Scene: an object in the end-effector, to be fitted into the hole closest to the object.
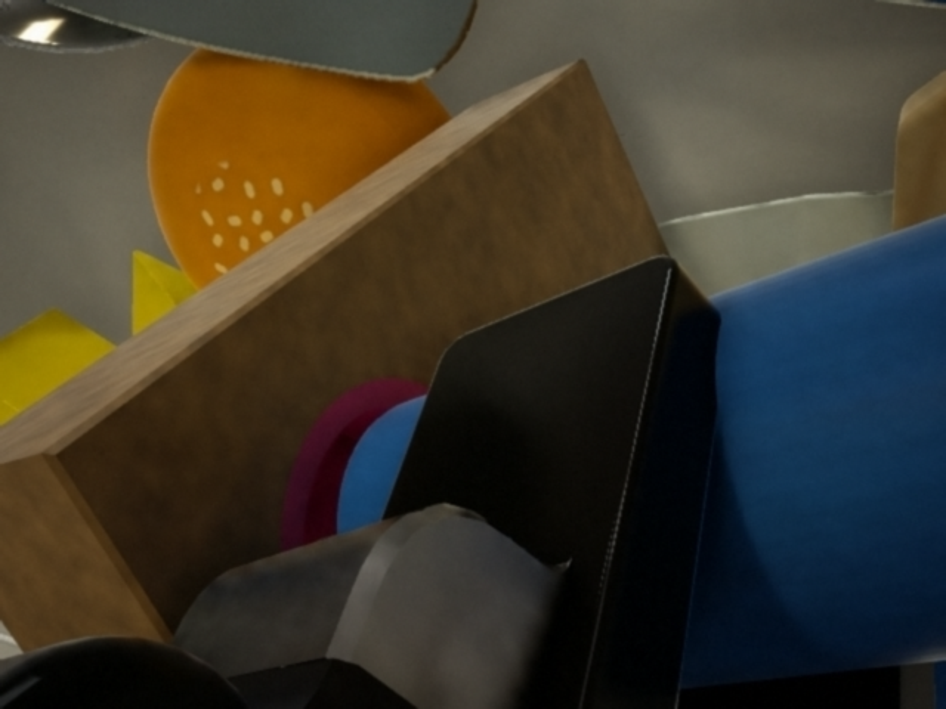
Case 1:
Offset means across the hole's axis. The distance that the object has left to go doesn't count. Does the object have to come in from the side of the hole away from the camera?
No
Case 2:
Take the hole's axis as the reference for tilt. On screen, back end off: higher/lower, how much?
Higher, 4°
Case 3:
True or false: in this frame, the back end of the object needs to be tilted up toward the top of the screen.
False
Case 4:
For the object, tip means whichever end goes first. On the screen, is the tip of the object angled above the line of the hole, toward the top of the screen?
No
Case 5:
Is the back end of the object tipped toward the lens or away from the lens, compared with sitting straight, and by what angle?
Toward the lens, 2°
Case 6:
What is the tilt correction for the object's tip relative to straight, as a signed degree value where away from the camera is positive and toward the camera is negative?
-2°
